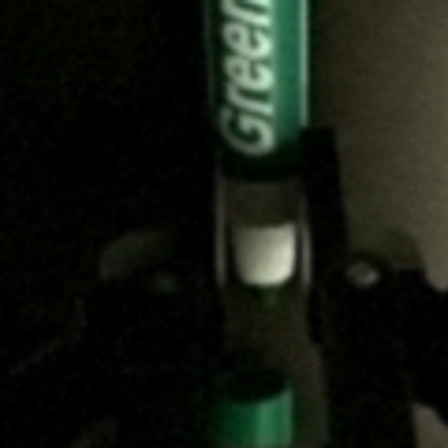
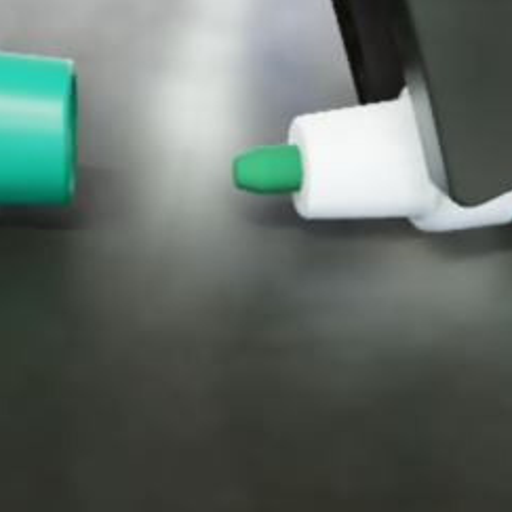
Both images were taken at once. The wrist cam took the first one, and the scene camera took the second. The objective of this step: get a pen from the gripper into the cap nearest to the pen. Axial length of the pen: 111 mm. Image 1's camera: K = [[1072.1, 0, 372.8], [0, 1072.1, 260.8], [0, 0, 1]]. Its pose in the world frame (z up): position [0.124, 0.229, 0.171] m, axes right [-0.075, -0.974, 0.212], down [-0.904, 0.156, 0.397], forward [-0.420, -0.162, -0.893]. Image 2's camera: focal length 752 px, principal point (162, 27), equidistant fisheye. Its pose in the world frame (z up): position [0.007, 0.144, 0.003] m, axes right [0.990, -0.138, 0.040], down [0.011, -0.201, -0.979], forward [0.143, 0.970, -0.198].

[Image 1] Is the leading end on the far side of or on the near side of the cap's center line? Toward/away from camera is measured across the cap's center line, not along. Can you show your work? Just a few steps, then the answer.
Image 1: leading end at (266, 302), cap at (250, 383)
Image 2: leading end at (233, 172), cap at (72, 132)
Let g be the gap along the axis, d the offset away from image 1's camera, and s the offset to the right in image 1
s ≈ 3.5 mm
In image 1 it looks 16.6 mm out along the axis: 0.87 g + 0.5 d = 16.6
In image 2 it looks 3.8 mm across the axis (down is positive): 0.97 d + 0.23 s = 3.8
Solving: g = 17.3 mm, d = 3.1 mm
Answer: Far side
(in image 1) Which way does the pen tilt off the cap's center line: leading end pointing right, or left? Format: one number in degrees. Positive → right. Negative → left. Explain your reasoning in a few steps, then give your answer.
Leading end at (266, 302)
50 mm back along its center line: (257, 66)
If it were straight, that would be at (262, 61)
The difference has a component of 5.5 px left
At about 5.43 px/mm, that's 5.5 / 5.43 = 1.0 mm
Its back end leans asin(1.0 / 50) = 1° that way, so its leading end points right
Answer: 1
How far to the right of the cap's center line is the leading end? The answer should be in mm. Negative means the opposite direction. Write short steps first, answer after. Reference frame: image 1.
Leading end at (266, 302), cap at (250, 383)
Gap along the axis ≈ 17.4 mm
Pushed straight in, it lands at (267, 375)
Its miss has a component of 16.8 px right
Scale that way ≈ 4.78 px/mm
Offset = 16.8 / 4.78 = 3.5 mm
Answer: 3.5
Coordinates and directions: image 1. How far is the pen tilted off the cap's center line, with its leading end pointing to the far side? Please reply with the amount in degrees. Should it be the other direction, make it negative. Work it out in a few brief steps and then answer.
If it were straight, the pen would be seen about 64° from end-on
It's seen about 60° from end-on
Its back end leans 64 - 60 = 4° to the near side, so its leading end points to the far side
Answer: 4
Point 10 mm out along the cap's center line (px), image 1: (249, 341)
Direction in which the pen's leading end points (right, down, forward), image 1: [-0.02, 0.88, 0.47]
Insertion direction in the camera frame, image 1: [-0.03, 0.92, 0.40]
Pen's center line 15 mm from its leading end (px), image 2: (367, 161)
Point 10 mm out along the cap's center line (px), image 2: (163, 135)
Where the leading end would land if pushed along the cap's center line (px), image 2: (69, 168)
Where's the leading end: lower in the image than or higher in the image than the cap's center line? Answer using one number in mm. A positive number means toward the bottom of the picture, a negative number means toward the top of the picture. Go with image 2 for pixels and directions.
3.9
